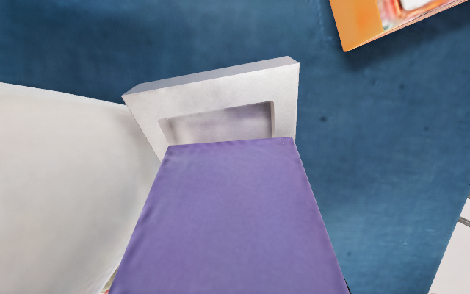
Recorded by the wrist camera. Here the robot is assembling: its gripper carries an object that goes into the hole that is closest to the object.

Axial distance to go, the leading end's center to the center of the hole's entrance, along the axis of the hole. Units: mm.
11 mm

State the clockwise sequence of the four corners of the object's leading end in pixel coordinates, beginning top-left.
[169, 143], [292, 134], [279, 201], [198, 204]

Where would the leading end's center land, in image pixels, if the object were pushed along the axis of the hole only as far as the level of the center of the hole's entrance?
[234, 167]

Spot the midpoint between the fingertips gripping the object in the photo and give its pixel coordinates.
[234, 240]

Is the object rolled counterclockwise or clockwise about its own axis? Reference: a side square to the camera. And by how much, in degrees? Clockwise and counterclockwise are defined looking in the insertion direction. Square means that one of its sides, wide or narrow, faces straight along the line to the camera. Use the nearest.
counterclockwise, 5°

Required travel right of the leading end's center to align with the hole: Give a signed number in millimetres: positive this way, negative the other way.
-7

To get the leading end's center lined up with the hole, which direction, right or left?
left

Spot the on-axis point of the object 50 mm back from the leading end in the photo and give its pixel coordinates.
[235, 261]

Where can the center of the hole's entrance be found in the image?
[225, 157]

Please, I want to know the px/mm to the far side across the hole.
1.1

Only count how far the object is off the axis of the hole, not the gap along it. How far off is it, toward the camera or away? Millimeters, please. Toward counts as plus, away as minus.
-10 mm

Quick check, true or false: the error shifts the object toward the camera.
False

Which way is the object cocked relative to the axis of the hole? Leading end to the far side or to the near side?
near side

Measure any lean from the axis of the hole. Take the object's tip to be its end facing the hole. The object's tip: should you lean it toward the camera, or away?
away

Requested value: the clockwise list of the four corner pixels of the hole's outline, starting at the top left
[156, 119], [273, 100], [276, 184], [194, 194]

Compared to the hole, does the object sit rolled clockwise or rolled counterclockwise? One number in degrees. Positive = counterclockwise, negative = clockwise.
-5

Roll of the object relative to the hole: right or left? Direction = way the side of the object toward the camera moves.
right

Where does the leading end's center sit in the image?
[235, 177]

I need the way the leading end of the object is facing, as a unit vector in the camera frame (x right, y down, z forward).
[0.00, -0.69, 0.72]
